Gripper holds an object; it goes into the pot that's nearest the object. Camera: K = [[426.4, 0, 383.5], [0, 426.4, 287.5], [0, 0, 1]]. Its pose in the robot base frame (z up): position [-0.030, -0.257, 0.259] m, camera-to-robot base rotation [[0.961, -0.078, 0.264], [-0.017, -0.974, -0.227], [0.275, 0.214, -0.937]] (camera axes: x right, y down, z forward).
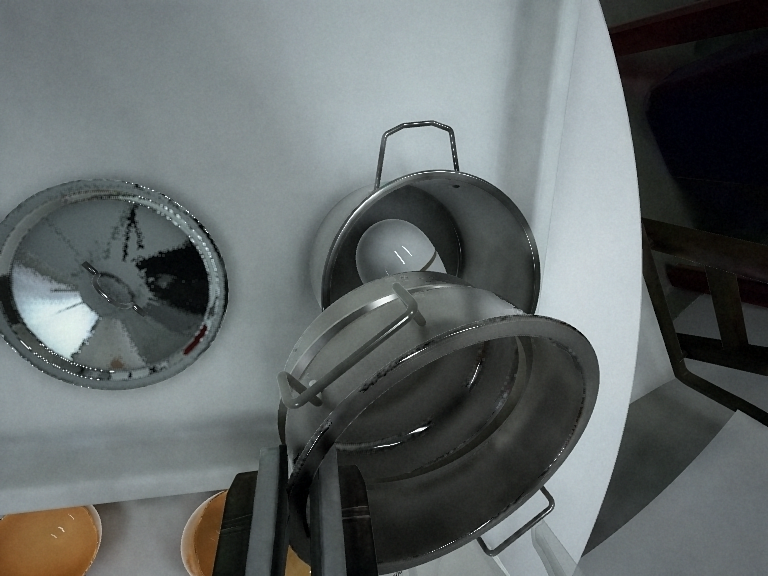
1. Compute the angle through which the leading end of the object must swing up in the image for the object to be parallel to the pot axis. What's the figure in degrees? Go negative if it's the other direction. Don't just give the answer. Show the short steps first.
Leading end at [392, 366]
30 mm back along its center line: [430, 428]
If it were straight, that would be at [421, 405]
The difference has a component of 27.3 px down in the image
At about 2.98 px/mm, that's 27.3 / 2.98 = 9.2 mm
Its back end leans asin(9.2 / 30) = 18° that way, so its leading end points up in the image
Answer: -18
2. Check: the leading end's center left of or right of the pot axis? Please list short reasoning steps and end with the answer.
Leading end at [392, 366], pot at [439, 292]
Gap along the axis ≈ 16.8 mm
Pushed straight in, it lands at [379, 350]
Its miss has a component of 59.4 px left
Scale that way ≈ 2.35 px/mm
Offset = 59.4 / 2.35 = 25.3 mm
Answer: Left
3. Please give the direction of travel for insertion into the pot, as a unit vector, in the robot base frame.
[0.00, 0.00, -1.00]
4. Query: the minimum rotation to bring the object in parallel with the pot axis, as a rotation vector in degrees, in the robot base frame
[-18, -7, 0]
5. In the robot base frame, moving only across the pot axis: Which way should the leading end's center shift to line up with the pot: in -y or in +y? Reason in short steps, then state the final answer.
Move right ≈ 25.3 mm, along [1.00, -0.02, 0.00]
Move down in the image ≈ -22.5 mm, along [-0.02, -1.00, 0.00]
y: 25.3 × -0.02 + -22.5 × -1.0 = 22.0 mm
Answer: +y
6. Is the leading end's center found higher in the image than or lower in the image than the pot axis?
Lower
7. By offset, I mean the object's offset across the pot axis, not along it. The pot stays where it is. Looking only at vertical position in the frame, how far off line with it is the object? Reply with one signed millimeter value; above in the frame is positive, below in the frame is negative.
-22.5 mm
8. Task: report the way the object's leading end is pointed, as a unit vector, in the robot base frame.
[-0.13, 0.31, -0.94]
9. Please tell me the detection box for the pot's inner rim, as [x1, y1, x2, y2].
[330, 180, 534, 394]
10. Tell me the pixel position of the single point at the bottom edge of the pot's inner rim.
[436, 394]
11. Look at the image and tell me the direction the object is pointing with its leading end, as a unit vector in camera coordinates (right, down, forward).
[-0.39, -0.49, 0.78]
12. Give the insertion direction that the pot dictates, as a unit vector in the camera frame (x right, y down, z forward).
[-0.28, -0.21, 0.94]
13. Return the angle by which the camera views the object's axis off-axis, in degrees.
48°
